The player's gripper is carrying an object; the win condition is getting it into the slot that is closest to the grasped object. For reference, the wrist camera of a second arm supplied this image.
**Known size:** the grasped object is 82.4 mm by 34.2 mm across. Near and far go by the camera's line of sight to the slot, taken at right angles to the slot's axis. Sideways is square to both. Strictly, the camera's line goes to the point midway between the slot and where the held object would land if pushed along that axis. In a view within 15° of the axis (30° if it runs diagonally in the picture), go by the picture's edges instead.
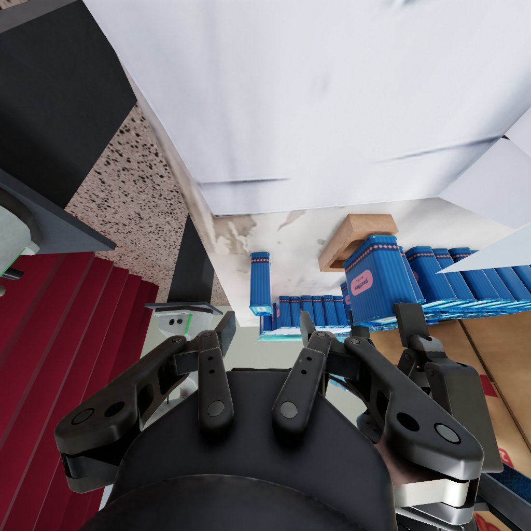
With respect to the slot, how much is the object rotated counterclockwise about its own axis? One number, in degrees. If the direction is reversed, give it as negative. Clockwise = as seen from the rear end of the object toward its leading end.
2
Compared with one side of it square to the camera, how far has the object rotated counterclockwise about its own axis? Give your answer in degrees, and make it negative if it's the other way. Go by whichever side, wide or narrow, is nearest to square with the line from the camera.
-34
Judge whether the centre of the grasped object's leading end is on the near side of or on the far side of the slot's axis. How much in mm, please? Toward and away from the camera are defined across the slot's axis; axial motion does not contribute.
Hard to tell from this view: probably between 14 mm to the near side and 1 mm to the far side. A closer look or another angle would help.
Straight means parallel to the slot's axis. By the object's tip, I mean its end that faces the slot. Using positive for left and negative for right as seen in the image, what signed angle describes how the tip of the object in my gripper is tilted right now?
-3°
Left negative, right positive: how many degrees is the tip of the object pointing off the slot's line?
3°
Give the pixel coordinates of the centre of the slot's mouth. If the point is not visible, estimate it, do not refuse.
(351, 256)
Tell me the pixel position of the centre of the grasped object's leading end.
(365, 252)
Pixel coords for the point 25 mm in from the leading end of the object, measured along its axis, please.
(369, 268)
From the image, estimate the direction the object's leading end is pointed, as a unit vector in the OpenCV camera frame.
[0.05, -0.90, 0.43]
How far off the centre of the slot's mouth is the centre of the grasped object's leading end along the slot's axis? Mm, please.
5 mm
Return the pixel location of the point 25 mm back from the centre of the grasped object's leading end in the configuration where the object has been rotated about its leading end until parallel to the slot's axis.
(370, 268)
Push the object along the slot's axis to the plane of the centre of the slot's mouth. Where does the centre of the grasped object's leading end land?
(364, 249)
